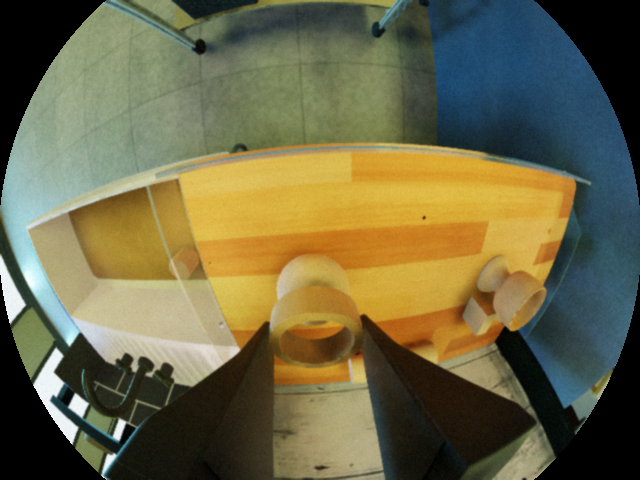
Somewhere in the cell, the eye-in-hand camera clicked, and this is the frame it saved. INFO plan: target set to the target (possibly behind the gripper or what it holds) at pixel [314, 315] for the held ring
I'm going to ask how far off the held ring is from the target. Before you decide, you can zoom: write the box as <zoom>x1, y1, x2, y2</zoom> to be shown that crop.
<zoom>250, 260, 390, 400</zoom>
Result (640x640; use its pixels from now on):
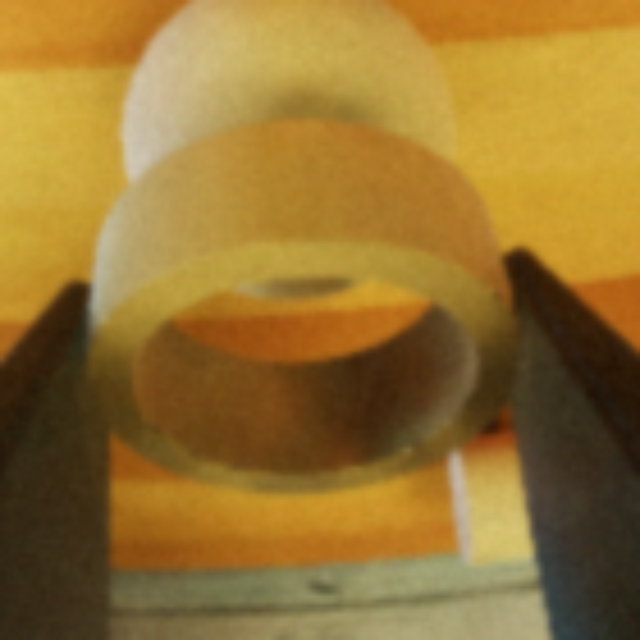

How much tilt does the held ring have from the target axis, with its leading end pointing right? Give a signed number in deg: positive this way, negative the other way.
-0.6

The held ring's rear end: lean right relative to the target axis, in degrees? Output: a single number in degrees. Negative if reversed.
0.6

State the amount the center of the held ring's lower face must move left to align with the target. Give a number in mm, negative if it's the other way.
0

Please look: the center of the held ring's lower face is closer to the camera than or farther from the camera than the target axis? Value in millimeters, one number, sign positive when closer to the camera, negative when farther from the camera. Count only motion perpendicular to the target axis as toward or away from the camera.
2

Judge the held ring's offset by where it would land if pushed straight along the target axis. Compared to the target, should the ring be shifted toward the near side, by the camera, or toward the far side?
Toward the far side, 2 mm.

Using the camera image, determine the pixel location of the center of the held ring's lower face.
[297, 270]

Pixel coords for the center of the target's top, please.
[295, 254]

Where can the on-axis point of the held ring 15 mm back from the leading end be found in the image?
[306, 385]

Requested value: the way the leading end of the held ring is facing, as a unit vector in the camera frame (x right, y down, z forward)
[-0.07, -0.46, 0.89]

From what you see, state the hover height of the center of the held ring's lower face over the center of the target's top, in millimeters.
4 mm

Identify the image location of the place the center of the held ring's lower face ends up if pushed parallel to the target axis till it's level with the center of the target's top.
[296, 240]

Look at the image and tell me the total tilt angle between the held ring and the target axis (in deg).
0.8°
